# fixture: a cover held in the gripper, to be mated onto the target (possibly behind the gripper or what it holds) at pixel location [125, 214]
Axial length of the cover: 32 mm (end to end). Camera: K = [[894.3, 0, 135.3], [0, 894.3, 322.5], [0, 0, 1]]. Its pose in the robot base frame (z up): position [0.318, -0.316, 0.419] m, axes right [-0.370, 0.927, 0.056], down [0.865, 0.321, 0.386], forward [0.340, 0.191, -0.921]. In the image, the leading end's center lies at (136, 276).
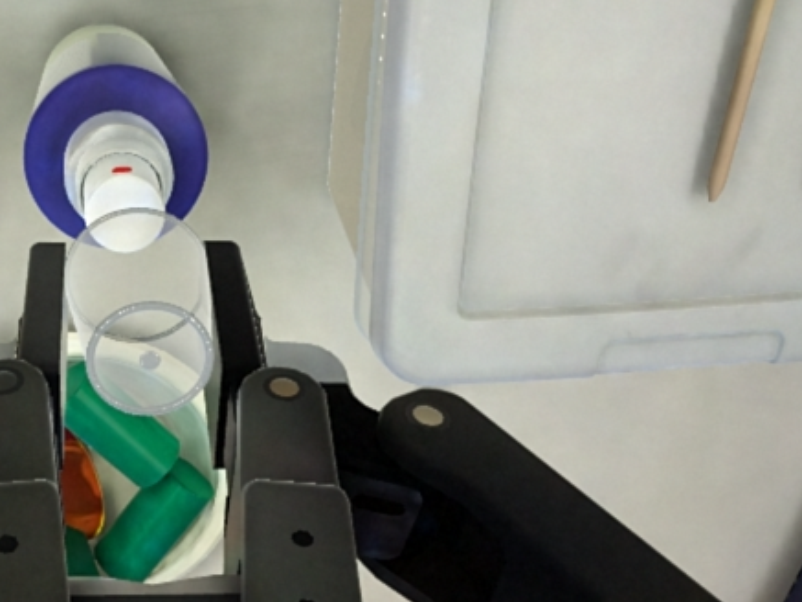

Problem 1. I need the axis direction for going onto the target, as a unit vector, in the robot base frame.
[0.00, 0.00, -1.00]
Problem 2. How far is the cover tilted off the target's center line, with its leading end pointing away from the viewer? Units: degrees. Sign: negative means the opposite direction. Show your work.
Leading end at (136, 276)
30 mm back along its center line: (149, 357)
If it were straight, that would be at (148, 345)
The difference has a component of 11.6 px away from the viewer
At about 6.19 px/mm, that's 11.6 / 6.19 = 1.9 mm
Its tail end leans asin(1.9 / 30) = 4° that way, so its leading end points toward the viewer
Answer: -4
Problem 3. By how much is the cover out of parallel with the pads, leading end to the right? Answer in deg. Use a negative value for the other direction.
-2
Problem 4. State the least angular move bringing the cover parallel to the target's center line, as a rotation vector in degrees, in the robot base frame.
[2, -3, 0]
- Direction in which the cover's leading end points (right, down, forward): [-0.06, -0.44, 0.89]
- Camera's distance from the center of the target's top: 19.5 cm
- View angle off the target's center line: 16°
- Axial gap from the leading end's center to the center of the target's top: 38.6 mm
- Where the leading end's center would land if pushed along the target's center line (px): (126, 216)
